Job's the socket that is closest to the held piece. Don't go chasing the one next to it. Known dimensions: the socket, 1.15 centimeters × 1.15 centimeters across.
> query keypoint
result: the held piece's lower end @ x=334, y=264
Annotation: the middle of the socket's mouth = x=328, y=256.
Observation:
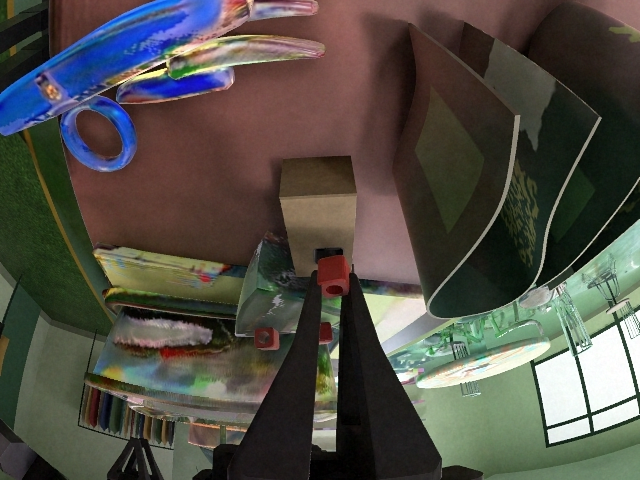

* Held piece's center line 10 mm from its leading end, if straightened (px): x=335, y=286
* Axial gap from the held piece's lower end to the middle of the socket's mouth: 0.0048 m
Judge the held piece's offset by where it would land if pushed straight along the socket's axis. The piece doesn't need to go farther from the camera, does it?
Yes, it does.
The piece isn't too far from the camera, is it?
No, it isn't.
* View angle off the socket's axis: 56°
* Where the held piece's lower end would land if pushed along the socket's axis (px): x=333, y=253
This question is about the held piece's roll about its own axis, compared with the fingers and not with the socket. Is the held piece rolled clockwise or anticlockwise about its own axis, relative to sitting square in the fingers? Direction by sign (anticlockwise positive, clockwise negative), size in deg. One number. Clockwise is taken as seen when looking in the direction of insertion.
25
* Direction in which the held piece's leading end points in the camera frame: [0.02, -0.74, 0.67]
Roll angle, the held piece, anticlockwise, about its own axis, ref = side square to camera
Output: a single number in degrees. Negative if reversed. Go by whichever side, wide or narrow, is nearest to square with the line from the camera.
16
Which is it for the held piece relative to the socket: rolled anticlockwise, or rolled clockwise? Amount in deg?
17° anticlockwise
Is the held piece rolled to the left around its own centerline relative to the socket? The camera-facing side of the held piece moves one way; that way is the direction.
Yes
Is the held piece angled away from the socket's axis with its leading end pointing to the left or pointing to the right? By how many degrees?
2° right
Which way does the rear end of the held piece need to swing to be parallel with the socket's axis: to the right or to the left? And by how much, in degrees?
2° right
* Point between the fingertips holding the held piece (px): x=332, y=277
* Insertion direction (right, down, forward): [-0.03, -0.79, 0.61]
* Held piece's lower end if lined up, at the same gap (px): x=329, y=266
